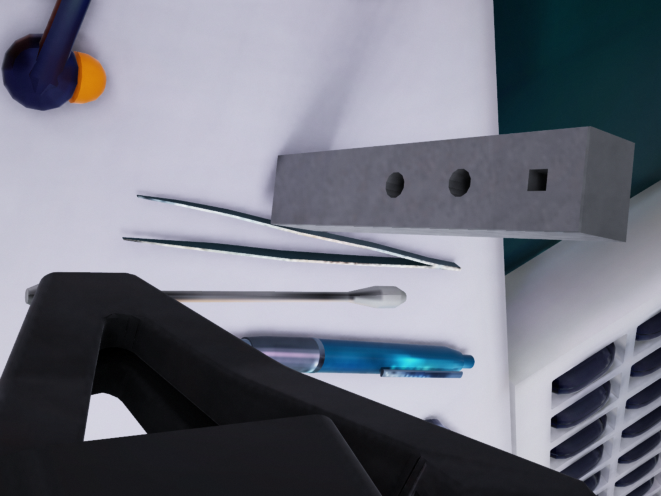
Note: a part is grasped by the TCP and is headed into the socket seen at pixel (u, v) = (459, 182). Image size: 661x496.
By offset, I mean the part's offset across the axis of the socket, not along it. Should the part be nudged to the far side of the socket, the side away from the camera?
Yes
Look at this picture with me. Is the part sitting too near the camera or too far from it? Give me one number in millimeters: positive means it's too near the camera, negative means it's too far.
+3.6 mm
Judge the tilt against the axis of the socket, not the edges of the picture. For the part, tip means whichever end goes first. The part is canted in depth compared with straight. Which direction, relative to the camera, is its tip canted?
Toward the camera
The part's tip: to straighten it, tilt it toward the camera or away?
Away, by 5°.
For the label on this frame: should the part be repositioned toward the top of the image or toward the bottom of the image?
Top
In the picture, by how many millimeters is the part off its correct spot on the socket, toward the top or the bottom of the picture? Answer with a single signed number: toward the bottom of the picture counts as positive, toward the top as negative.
+25.8 mm
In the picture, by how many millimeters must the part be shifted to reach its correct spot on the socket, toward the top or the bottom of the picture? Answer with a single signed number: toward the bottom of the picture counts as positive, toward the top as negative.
-25.8 mm
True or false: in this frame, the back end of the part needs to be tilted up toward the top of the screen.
True
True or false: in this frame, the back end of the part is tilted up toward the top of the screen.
False
